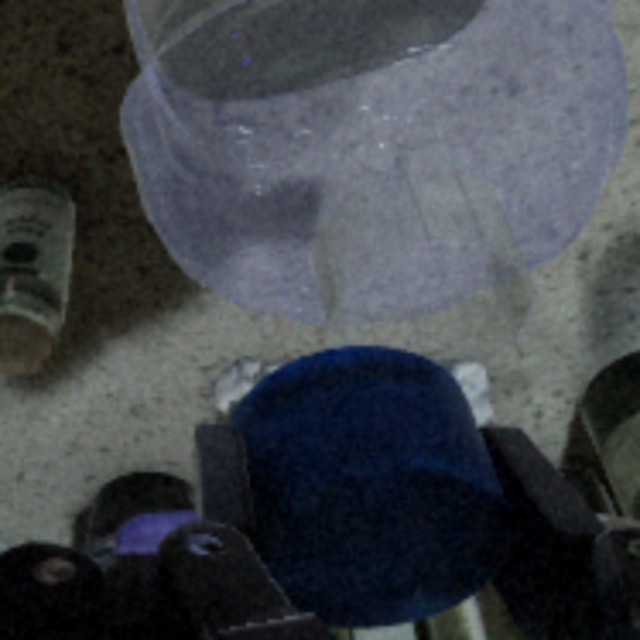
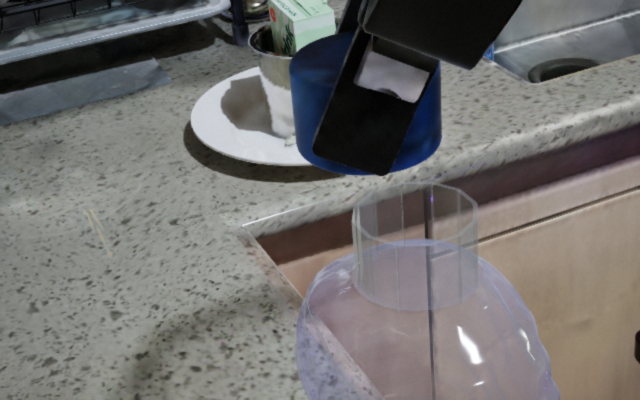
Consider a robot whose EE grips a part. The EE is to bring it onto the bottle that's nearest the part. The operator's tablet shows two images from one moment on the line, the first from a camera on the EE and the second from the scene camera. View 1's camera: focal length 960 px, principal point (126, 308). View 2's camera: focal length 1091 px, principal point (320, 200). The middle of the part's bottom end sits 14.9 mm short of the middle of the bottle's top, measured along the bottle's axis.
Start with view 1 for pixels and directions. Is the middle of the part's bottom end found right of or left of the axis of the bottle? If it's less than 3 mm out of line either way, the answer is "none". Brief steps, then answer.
Leading end at (345, 428), bottle at (431, 318)
Gap along the axis ≈ 14.9 mm
Pushed straight on, it lands at (333, 366)
Its miss has a component of 107.4 px left
Scale that way ≈ 5.7 px/mm
Offset = 107.4 / 5.7 = 18.8 mm
Answer: left
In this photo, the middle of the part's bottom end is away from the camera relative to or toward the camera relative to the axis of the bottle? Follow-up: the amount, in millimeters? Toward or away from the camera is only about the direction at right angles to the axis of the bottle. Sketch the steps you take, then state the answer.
View 1: leading end at (345, 428), bottle at (431, 318)
View 2: leading end at (369, 142), bottle at (414, 212)
Let g be the gap along the axis, d the offset away from view 1's camera, and s the offset to the right in view 1
s ≈ -18.8 mm
In view 1 it looks 14.0 mm out along the axis: 0.71 g + 0.7 d + 0.05 s = 14.0
In view 2 it looks 20.8 mm out along the axis: 0.86 g - 0.17 d - 0.48 s = 20.8
Solving: g = 14.9 mm, d = 6.2 mm
Answer: 6.2 mm away
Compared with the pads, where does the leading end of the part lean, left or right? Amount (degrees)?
2 deg left
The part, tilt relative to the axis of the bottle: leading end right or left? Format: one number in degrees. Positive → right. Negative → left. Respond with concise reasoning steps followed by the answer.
Leading end at (345, 428)
20 mm back along its center line: (367, 524)
If it were straight, that would be at (364, 524)
The difference has a component of 3.4 px right
At about 6.44 px/mm, that's 3.4 / 6.44 = 0.5 mm
Its tail end leans asin(0.5 / 20) = 1° that way, so its leading end points left
Answer: -1
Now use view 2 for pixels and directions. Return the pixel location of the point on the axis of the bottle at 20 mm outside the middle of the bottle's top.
(411, 149)
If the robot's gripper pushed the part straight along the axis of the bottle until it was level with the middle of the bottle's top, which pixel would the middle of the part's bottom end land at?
(371, 186)
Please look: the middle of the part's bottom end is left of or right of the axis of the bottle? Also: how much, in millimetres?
11.9 mm left
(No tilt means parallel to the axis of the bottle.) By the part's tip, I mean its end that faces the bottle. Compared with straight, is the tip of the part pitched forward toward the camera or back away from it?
The tip is pitched back away from the camera.
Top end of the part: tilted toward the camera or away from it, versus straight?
Toward
